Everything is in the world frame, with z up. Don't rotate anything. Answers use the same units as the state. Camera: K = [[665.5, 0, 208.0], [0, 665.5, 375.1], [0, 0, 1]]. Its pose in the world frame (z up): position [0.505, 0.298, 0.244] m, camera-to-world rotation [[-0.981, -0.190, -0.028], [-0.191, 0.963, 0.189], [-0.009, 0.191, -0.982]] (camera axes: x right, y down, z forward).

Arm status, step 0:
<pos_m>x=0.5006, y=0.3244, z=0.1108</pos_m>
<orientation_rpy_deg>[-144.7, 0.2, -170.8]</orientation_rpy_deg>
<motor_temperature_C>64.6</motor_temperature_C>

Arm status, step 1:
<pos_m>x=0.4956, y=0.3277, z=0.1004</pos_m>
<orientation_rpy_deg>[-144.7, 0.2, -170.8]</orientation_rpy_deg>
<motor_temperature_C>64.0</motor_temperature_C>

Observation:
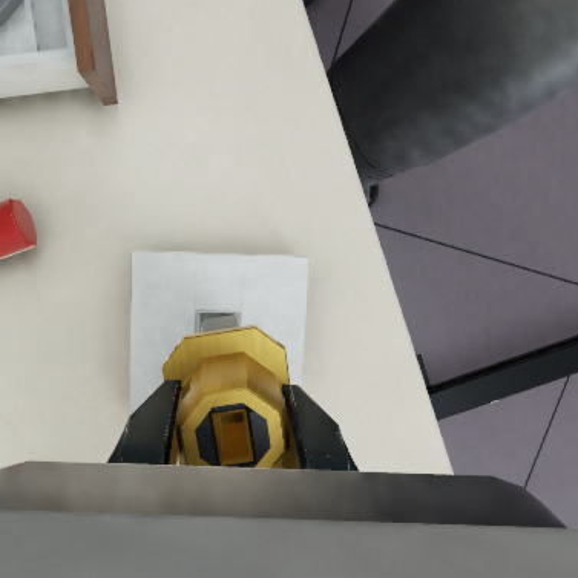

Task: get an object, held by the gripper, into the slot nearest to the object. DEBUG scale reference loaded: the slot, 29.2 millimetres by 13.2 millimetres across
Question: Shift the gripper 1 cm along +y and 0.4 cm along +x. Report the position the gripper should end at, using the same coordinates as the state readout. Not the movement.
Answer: x=0.4996, y=0.3377, z=0.1004

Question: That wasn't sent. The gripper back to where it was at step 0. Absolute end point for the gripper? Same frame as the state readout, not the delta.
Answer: x=0.5006, y=0.3244, z=0.1108
